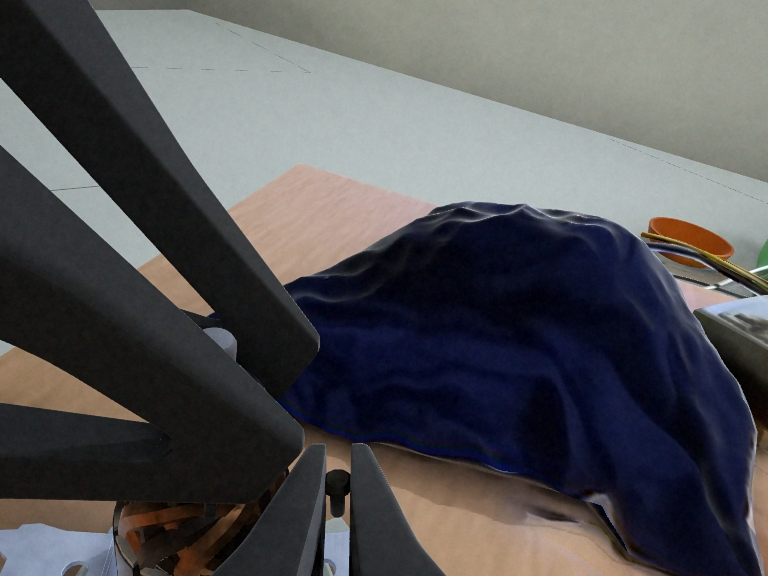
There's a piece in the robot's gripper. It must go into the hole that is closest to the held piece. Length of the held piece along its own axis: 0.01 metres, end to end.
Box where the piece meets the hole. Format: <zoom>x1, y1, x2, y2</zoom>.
<zoom>260, 406, 430, 576</zoom>
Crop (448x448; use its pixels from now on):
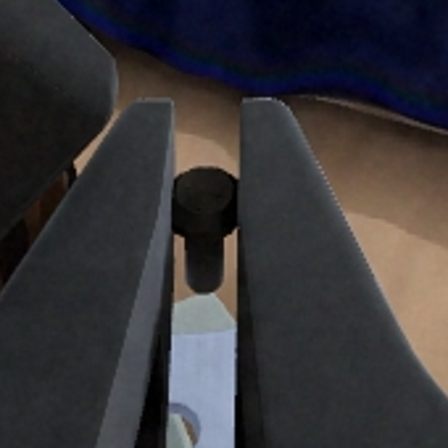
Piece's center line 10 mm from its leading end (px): (204, 189)
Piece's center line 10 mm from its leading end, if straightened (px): (225, 189)
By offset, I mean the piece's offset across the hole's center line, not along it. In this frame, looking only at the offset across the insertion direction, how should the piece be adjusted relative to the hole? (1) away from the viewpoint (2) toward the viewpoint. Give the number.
2
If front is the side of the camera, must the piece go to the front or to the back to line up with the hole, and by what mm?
To the front, 2 mm.
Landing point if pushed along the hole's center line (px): (177, 399)
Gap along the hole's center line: 15 mm
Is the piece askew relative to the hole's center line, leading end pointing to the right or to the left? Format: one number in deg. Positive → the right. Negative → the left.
8.2
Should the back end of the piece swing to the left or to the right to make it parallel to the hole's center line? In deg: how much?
8.2 deg right
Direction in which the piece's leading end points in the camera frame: [-0.04, 0.84, 0.54]
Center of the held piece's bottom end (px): (204, 281)
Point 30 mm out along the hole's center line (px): (232, 164)
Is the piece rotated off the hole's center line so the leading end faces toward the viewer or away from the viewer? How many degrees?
1.5 deg away
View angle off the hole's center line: 31.4 deg
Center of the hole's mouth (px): (171, 428)
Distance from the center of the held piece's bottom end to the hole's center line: 2 mm
